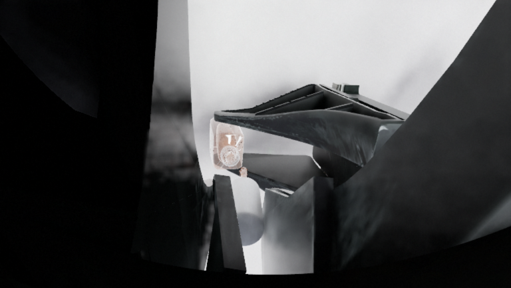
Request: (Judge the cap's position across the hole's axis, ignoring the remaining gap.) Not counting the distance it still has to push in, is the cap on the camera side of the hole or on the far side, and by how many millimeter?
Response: On the camera side, 1 mm.
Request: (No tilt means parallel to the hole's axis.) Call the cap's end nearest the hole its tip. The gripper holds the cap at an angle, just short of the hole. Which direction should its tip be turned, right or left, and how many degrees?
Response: Left, 8.3 degrees
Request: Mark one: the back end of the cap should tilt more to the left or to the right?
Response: right
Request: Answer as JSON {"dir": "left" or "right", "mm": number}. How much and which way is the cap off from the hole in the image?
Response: {"dir": "right", "mm": 5}
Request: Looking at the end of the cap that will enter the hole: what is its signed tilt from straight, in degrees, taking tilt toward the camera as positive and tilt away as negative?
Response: -4.4°
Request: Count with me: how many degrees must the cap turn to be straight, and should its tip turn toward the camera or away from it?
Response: 4.4 degrees, toward the camera.
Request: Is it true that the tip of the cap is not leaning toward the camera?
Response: Yes
